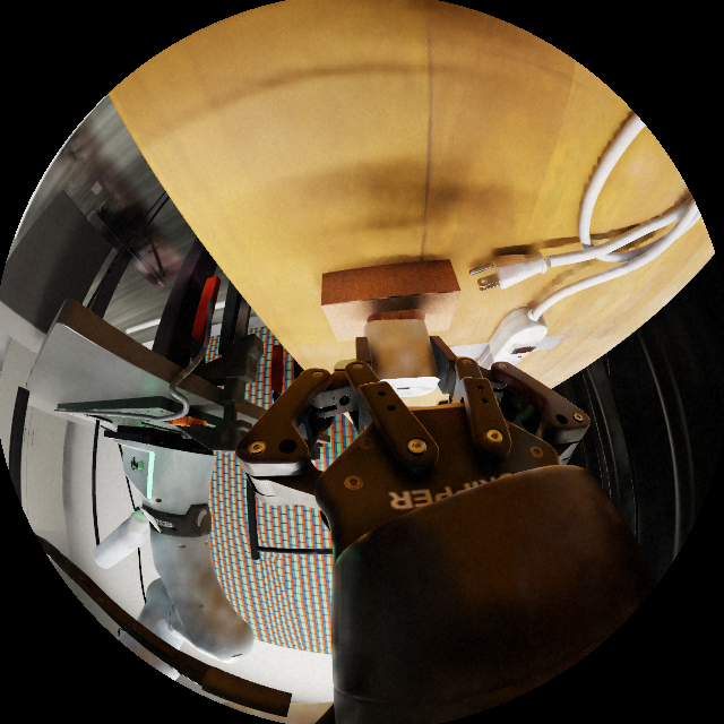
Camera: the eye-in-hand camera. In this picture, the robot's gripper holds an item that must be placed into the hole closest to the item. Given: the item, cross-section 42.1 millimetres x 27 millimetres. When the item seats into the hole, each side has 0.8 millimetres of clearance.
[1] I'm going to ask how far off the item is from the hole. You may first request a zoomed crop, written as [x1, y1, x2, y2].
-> [290, 230, 480, 420]
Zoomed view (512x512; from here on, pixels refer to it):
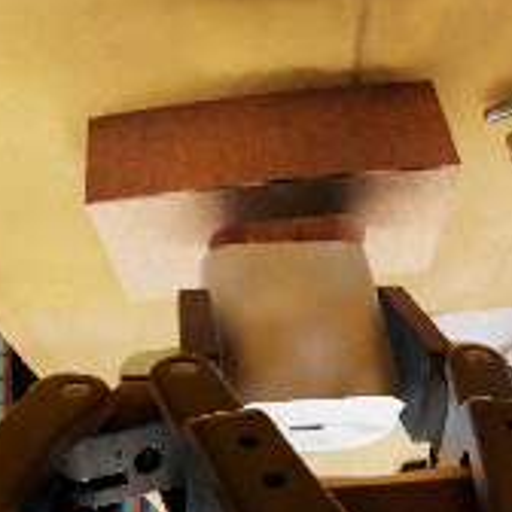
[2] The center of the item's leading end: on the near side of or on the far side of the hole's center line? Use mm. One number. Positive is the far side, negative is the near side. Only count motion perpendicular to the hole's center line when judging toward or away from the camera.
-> -11.2
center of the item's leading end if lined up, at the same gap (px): [287, 248]
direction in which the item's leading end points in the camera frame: [-0.07, -0.86, 0.51]
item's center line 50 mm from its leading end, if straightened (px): [297, 407]
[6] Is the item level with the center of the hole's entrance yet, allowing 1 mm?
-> yes
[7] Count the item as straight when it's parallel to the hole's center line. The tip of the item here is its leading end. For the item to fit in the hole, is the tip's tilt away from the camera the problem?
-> Yes
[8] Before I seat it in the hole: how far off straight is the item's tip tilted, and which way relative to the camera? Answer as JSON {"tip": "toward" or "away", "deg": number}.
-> {"tip": "away", "deg": 7}
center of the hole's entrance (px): [287, 247]
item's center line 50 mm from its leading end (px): [302, 397]
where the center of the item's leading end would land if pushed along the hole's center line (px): [273, 227]
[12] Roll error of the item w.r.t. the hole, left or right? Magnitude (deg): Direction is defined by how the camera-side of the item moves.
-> right, 9°
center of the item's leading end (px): [273, 228]
